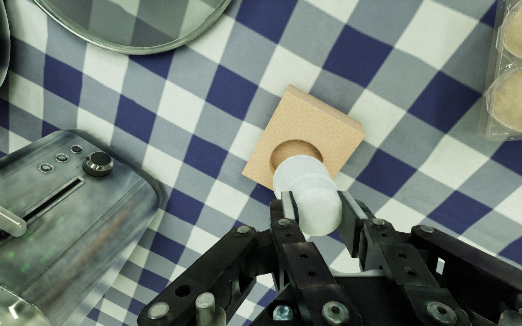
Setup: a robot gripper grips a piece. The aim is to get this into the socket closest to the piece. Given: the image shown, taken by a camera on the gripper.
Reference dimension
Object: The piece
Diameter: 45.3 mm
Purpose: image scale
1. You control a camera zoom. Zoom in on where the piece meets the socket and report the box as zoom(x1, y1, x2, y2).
zoom(210, 90, 400, 280)
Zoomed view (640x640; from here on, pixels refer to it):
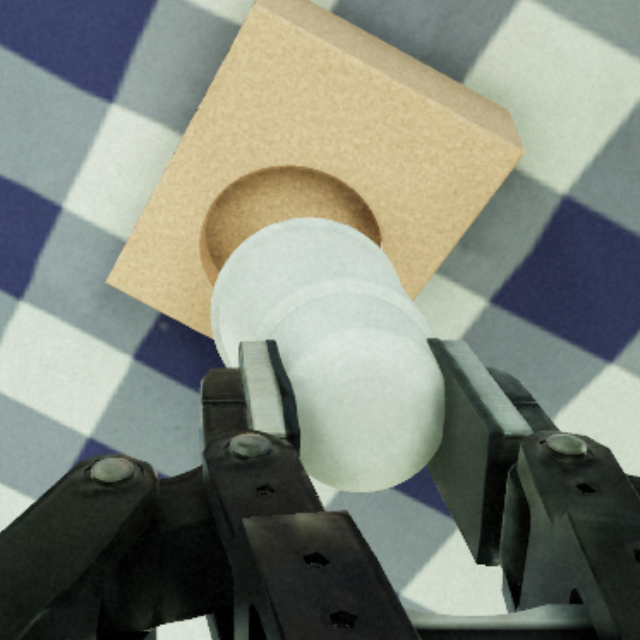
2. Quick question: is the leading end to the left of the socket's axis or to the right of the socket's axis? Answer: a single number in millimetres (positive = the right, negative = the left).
6.3
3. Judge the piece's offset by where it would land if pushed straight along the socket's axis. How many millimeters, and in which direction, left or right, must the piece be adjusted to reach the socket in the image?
6.3 mm, left
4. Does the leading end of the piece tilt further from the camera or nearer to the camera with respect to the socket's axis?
Further
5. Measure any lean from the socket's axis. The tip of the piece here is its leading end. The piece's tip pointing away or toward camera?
away
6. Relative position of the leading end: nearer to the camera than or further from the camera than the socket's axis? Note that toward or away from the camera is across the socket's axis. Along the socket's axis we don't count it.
Nearer
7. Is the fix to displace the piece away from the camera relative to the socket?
Yes
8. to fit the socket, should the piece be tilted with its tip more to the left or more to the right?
right
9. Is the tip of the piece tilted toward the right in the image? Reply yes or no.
no
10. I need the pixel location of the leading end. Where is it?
[306, 311]
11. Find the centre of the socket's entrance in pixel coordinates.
[289, 250]
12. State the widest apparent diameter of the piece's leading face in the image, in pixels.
192
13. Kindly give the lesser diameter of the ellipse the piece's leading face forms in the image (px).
184
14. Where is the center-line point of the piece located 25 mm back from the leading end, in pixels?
[322, 340]
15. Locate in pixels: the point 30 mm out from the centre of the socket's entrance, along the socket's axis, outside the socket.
[280, 304]
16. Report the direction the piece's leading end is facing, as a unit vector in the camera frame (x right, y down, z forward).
[0.00, -0.17, 0.99]
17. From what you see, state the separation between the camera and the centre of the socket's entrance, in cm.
25.9 cm
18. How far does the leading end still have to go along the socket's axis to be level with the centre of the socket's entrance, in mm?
37.3 mm
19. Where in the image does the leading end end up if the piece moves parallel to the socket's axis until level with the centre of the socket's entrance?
[314, 243]
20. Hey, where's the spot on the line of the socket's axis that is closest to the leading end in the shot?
[277, 319]
